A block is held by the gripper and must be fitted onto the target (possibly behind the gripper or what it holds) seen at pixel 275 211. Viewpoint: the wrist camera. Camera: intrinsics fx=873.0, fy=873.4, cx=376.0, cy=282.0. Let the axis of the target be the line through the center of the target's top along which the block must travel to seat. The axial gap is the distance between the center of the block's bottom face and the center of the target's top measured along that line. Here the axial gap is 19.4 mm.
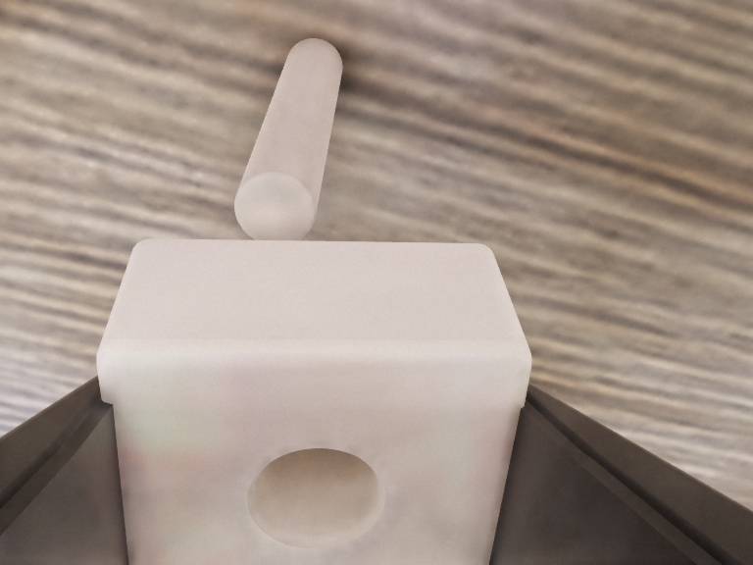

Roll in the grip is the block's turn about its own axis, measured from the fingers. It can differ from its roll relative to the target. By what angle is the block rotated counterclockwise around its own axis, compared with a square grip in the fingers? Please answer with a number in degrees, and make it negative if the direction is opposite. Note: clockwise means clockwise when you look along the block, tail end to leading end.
1
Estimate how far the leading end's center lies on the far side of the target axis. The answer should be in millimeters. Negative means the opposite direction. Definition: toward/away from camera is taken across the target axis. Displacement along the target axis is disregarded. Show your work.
Leading end at (313, 378), target at (275, 211)
Gap along the axis ≈ 19.4 mm
Pushed straight on, it lands at (329, 269)
Its miss has a component of 45.9 px away from the camera
Scale that way ≈ 8.08 px/mm
Offset = 45.9 / 8.08 = 5.7 mm
Answer: 5.7
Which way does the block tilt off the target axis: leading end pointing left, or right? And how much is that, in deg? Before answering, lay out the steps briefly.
Leading end at (313, 378)
10 mm back along its center line: (314, 454)
If it were straight, that would be at (302, 454)
The difference has a component of 11.6 px right
At about 12.32 px/mm, that's 11.6 / 12.32 = 0.9 mm
Its tail end leans asin(0.9 / 10) = 5° that way, so its leading end points left
Answer: 5° left
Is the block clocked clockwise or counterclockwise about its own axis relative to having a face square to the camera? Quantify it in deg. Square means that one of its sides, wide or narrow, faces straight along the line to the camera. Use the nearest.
2° clockwise
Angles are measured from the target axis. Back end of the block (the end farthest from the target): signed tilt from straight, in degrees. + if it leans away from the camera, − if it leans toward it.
-2°
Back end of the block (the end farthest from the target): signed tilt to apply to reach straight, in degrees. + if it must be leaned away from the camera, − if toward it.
2°
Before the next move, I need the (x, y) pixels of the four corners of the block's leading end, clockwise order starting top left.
(130, 236), (496, 242), (460, 492), (157, 495)
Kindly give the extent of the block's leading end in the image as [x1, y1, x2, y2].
[130, 236, 496, 495]
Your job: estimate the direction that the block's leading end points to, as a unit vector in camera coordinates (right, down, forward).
[-0.07, -0.52, 0.85]
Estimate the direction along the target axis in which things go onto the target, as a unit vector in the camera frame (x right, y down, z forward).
[0.03, -0.52, 0.85]
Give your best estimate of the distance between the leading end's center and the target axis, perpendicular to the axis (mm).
9.0
